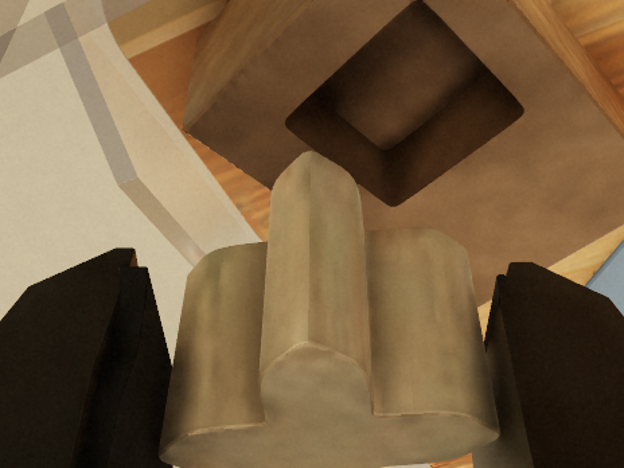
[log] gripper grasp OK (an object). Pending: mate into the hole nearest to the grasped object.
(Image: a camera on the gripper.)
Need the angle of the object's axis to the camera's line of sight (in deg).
46°

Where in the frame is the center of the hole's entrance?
(404, 117)

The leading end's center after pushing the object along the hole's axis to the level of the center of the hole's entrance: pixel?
(318, 117)

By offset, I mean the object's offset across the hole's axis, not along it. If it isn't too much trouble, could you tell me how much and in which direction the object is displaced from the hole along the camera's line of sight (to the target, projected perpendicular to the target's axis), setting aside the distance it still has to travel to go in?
1.8 mm toward the camera

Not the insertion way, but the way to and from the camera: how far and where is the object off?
1.8 mm too close to the camera

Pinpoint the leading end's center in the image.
(324, 264)

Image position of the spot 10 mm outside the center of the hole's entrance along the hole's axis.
(411, 162)

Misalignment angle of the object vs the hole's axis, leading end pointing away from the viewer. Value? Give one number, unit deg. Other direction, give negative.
1

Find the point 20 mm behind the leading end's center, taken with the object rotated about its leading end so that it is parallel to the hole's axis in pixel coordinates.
(329, 410)

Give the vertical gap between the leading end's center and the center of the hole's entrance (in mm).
28.6 mm

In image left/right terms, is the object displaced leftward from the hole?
Yes

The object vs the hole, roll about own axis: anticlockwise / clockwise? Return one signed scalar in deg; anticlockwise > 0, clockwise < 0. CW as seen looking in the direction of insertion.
6

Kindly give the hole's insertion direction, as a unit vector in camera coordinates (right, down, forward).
[-0.03, -0.79, 0.61]
